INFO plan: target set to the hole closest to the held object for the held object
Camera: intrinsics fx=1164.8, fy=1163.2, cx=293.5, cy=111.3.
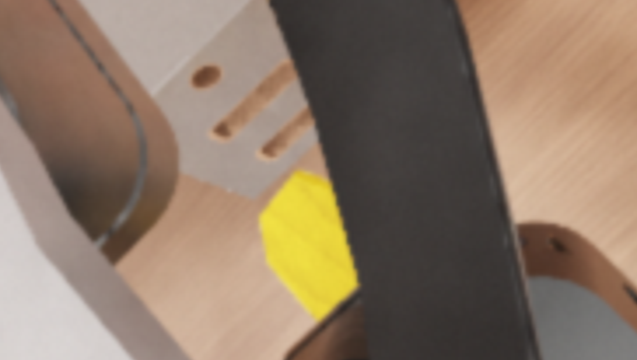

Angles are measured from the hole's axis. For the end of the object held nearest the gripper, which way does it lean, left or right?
right

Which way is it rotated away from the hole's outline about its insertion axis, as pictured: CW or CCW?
CCW

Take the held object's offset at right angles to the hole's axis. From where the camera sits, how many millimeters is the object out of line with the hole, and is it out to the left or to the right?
3.8 mm, to the left
